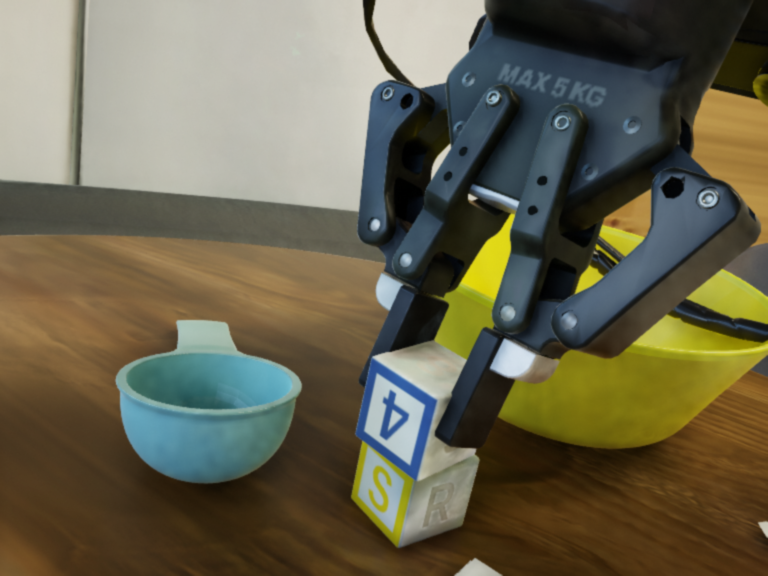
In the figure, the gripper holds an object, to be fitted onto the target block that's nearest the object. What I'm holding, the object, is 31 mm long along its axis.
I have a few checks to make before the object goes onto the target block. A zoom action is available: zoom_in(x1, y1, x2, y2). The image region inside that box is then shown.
zoom_in(330, 320, 540, 530)
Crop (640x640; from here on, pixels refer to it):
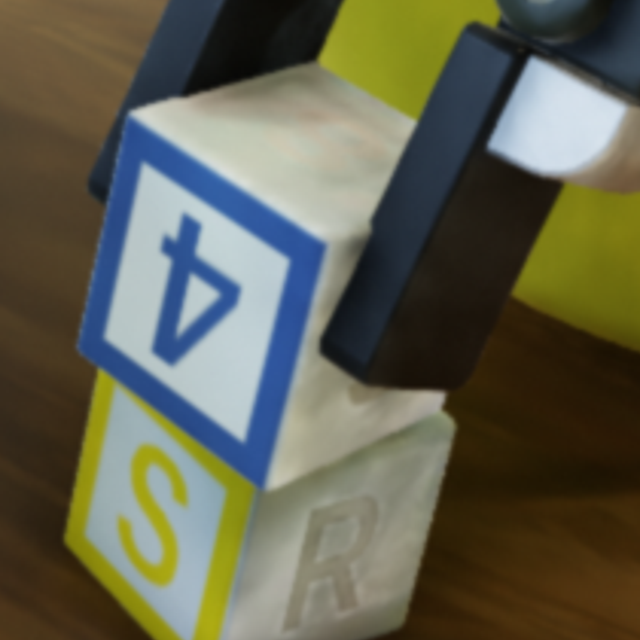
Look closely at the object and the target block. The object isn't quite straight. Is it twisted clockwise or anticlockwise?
anticlockwise
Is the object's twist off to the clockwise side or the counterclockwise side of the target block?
counterclockwise
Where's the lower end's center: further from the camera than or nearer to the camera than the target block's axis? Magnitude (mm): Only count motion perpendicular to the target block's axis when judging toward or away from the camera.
nearer, 6.7 mm
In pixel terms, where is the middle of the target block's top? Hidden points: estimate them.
(280, 377)
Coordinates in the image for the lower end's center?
(258, 383)
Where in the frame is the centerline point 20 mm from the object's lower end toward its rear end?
(295, 226)
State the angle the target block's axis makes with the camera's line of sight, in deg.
58°
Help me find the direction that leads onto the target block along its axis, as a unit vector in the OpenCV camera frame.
[-0.17, 0.91, 0.36]
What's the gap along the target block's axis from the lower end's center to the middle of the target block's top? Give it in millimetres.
2.8 mm
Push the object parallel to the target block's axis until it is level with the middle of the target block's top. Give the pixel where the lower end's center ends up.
(254, 404)
